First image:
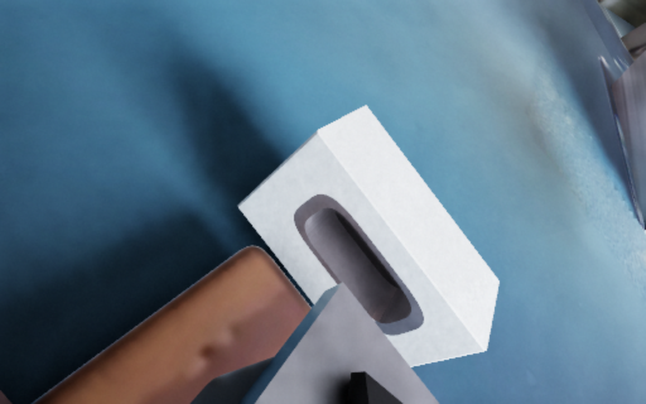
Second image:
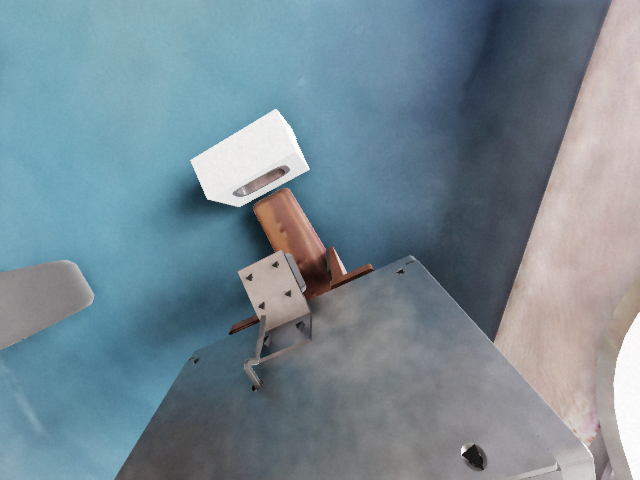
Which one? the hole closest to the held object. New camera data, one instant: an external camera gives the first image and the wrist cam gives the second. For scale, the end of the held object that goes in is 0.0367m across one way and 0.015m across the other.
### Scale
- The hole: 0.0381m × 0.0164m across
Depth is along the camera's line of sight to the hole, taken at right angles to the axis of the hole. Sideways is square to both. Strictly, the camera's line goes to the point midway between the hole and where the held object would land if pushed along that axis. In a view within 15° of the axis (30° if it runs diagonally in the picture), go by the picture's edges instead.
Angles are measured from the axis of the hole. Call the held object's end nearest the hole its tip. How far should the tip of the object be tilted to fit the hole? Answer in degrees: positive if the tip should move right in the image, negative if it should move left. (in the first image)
-1.8°

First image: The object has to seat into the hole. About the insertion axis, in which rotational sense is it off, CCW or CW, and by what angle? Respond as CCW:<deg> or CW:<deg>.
CW:2.1

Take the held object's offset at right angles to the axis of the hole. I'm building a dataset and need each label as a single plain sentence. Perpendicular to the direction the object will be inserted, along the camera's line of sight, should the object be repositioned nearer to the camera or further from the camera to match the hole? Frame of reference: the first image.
It should be repositioned nearer to the camera.

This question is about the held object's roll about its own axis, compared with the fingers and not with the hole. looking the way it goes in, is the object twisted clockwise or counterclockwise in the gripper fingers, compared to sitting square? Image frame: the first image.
clockwise

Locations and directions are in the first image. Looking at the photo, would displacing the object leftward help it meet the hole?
No

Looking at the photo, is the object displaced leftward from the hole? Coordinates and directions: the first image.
Yes

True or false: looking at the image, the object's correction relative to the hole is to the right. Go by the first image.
True

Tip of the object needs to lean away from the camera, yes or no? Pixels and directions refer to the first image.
Yes

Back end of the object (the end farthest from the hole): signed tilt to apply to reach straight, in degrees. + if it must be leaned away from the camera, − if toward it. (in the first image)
-12.1°

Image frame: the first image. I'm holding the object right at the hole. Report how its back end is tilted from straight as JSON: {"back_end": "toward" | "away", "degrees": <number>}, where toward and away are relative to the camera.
{"back_end": "away", "degrees": 12.1}
